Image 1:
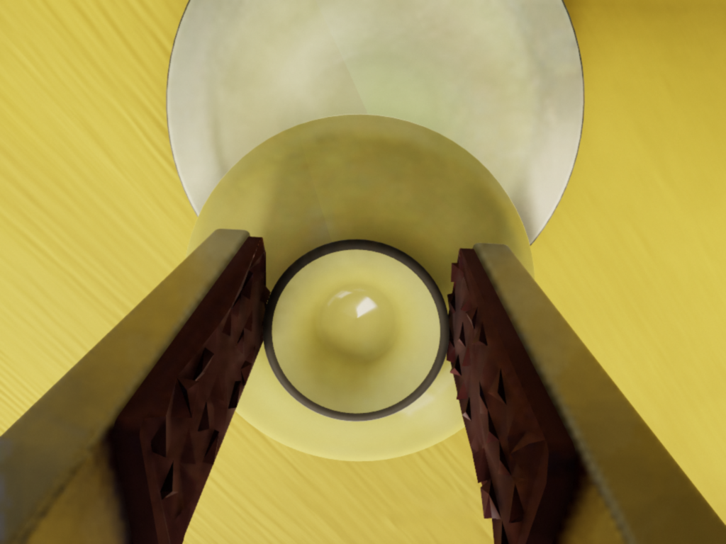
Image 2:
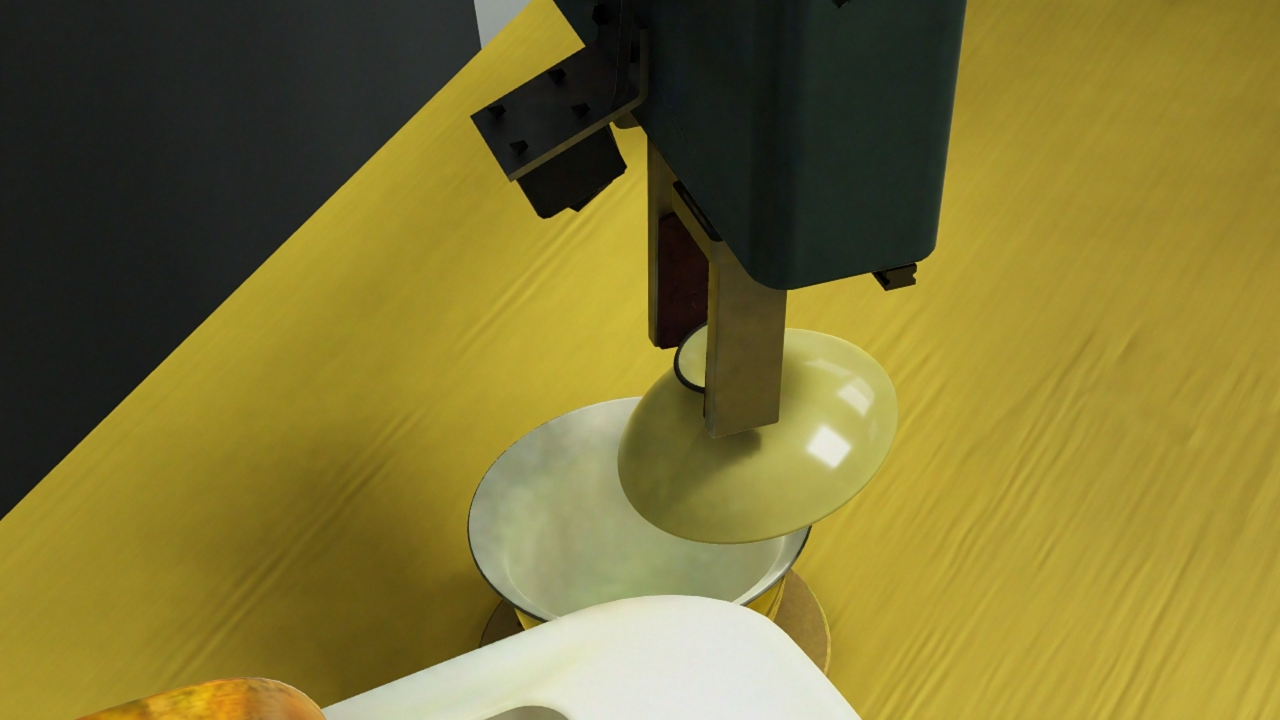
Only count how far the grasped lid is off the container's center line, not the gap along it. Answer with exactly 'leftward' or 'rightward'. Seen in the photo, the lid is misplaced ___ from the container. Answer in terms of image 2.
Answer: rightward
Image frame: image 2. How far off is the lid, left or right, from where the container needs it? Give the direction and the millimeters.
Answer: 32.1 mm right
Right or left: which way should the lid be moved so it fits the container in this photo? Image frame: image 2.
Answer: left
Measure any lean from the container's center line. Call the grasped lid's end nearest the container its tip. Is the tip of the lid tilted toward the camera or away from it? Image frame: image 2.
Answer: away
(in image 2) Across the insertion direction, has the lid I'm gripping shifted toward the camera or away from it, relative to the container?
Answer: It has shifted away from the camera.
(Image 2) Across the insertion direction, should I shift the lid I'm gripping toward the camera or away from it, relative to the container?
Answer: I should shift it toward the camera.
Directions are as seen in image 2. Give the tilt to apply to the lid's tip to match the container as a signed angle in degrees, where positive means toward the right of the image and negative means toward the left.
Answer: -11°
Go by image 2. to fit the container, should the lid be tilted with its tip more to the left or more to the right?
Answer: left
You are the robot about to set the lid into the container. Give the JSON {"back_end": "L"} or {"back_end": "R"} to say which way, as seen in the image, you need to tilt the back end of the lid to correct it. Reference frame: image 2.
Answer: {"back_end": "R"}
